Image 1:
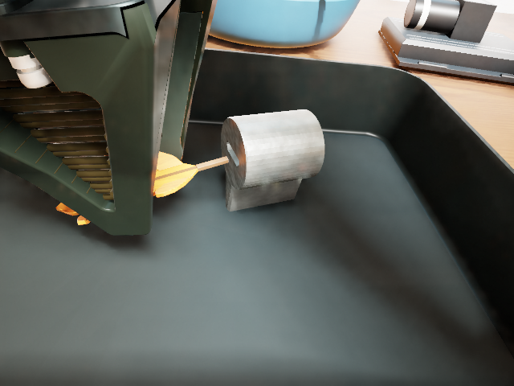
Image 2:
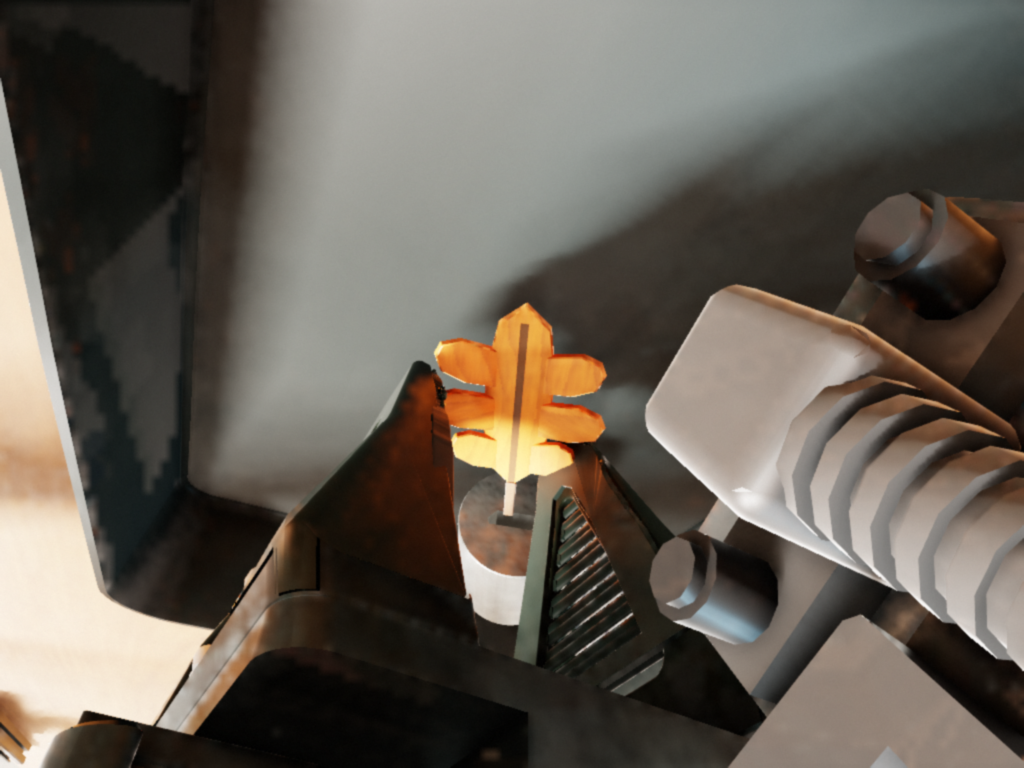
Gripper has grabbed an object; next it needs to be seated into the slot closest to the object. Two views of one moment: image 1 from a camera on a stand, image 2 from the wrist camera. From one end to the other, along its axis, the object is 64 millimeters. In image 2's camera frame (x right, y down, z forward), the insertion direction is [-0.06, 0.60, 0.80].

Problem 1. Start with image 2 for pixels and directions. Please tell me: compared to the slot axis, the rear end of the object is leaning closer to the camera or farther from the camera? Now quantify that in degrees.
9° farther
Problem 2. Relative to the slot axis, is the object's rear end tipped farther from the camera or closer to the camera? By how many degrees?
9° farther
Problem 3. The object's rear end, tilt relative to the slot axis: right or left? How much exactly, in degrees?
1° left
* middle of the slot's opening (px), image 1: [232, 154]
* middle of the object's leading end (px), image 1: [227, 159]
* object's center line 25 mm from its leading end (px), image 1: [166, 176]
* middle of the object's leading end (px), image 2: [508, 512]
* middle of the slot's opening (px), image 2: [517, 520]
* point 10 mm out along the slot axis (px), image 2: [520, 501]
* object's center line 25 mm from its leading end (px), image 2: [514, 446]
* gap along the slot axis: 3 mm
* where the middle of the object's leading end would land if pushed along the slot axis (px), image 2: [507, 518]
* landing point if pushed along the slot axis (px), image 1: [234, 158]
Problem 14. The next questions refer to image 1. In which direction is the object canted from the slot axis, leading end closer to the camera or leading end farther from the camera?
closer
